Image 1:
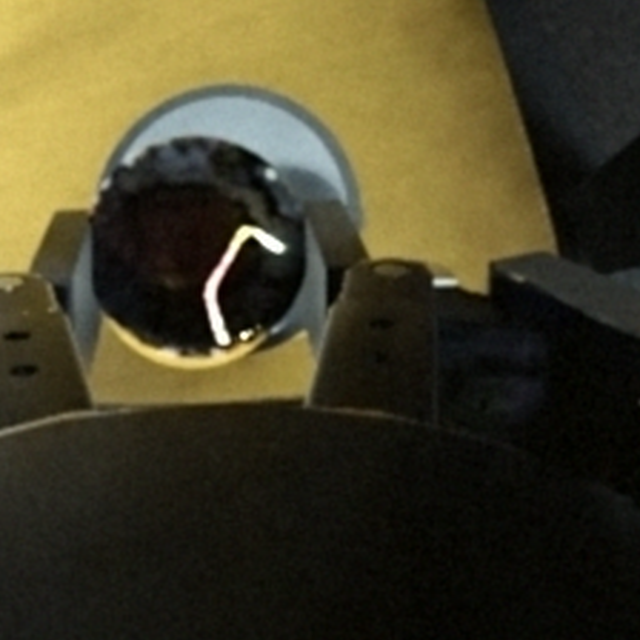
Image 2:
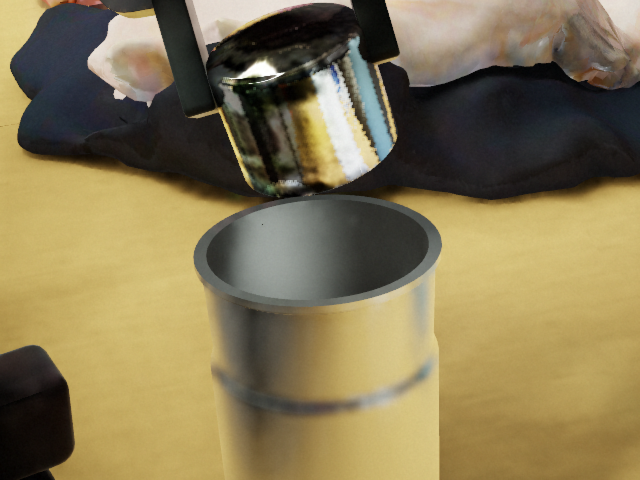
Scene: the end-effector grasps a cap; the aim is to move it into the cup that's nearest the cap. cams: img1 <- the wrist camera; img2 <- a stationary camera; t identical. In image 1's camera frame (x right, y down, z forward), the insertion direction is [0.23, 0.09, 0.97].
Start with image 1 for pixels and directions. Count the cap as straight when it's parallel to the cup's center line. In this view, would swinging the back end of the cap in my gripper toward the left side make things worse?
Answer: No
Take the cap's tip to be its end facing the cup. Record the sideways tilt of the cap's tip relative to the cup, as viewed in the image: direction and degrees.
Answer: Left, 14°
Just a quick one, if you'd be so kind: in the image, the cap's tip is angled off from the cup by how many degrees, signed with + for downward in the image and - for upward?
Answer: +5°
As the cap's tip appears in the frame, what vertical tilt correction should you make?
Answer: Tip tilted up
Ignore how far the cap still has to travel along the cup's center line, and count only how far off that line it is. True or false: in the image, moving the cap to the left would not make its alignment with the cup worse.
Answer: False
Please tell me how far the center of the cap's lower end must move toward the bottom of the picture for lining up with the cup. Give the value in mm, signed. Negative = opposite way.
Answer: -11.5
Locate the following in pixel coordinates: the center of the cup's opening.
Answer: x=224, y=219
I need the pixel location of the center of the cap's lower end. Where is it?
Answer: x=192, y=269
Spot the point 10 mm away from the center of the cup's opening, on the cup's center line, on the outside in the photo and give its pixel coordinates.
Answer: x=215, y=214
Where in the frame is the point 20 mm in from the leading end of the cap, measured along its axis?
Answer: x=196, y=254
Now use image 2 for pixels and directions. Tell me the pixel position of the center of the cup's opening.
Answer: x=317, y=250
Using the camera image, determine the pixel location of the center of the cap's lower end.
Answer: x=321, y=153
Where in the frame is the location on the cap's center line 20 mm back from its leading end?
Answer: x=294, y=79
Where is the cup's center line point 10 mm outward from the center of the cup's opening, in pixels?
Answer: x=314, y=211
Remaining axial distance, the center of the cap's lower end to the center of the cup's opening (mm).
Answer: 19.3 mm
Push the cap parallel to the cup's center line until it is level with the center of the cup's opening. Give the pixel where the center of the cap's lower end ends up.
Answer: x=325, y=227
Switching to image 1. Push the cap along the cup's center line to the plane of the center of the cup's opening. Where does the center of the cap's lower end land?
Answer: x=212, y=274
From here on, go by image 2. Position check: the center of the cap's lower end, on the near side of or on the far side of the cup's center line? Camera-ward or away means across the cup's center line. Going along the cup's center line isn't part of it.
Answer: Far side
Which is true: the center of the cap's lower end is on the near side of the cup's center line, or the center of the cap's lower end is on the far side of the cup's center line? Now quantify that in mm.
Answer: 11.6 mm to the far side
